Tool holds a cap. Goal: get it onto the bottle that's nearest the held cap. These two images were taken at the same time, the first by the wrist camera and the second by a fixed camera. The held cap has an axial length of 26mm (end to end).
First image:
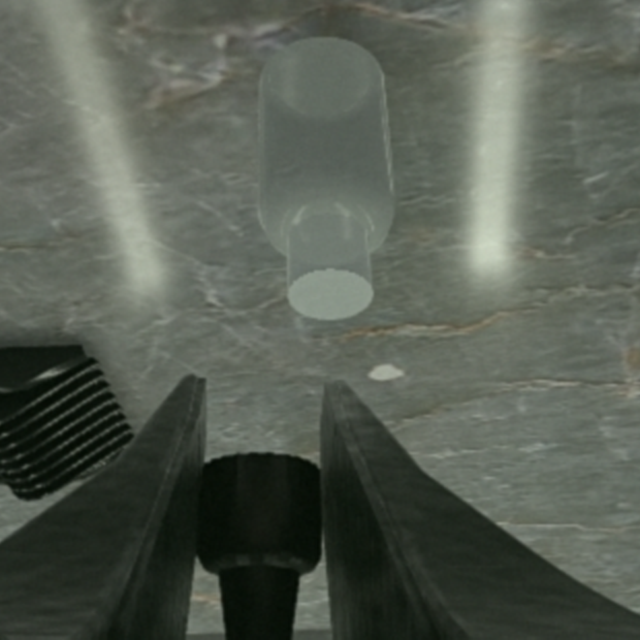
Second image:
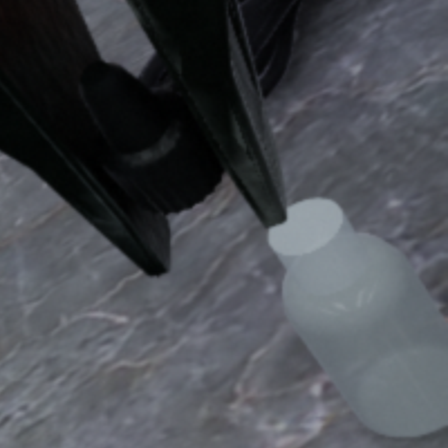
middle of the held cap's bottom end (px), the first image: (260, 470)
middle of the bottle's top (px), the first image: (330, 295)
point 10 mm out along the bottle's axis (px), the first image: (332, 357)
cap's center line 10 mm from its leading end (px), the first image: (259, 551)
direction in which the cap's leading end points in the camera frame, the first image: [0.00, -0.86, 0.50]
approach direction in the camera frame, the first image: [0.00, -0.75, 0.66]
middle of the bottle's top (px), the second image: (304, 226)
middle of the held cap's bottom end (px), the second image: (178, 171)
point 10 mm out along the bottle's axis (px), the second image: (276, 183)
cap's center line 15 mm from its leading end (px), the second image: (130, 115)
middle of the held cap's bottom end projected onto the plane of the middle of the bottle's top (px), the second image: (249, 271)
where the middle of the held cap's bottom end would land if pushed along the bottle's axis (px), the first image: (261, 317)
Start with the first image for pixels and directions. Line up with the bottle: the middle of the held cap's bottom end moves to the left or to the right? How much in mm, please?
right, 10 mm
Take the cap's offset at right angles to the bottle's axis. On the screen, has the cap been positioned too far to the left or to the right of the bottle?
It has been positioned too far to the left.
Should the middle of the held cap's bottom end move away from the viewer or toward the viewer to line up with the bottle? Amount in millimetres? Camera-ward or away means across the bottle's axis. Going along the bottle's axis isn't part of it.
toward, 5 mm
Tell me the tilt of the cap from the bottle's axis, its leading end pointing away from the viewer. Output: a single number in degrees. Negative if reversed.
-11
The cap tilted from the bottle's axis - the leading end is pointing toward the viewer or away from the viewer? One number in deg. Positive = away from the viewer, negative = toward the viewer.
-11
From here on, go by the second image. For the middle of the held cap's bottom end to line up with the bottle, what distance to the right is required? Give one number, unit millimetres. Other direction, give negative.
11
